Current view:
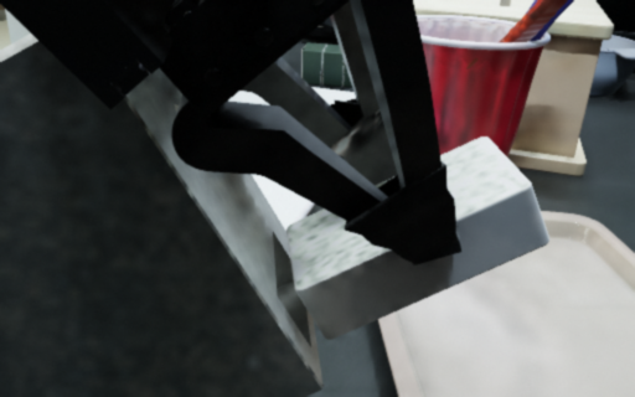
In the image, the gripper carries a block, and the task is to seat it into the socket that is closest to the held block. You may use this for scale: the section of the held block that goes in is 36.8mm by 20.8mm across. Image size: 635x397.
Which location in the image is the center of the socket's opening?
[290, 285]
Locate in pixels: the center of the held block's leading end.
[304, 281]
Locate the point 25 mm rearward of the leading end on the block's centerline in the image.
[377, 247]
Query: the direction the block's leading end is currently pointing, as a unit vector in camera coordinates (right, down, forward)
[-0.90, 0.43, 0.11]
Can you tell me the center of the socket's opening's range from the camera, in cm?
19.6 cm
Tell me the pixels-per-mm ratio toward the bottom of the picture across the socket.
3.2
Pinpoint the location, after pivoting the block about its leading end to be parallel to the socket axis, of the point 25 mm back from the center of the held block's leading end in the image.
[377, 246]
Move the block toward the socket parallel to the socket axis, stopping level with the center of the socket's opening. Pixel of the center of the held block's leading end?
[291, 287]
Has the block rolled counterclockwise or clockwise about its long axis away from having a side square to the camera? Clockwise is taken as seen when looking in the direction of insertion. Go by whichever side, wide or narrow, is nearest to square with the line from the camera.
Counterclockwise
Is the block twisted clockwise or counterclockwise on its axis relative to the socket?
Counterclockwise
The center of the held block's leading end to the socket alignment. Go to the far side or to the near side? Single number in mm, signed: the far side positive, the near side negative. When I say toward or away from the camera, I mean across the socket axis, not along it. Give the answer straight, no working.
0.2
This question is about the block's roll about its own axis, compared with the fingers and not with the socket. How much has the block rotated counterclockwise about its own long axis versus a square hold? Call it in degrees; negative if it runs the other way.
2
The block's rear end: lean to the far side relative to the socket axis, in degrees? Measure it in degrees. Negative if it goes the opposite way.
1
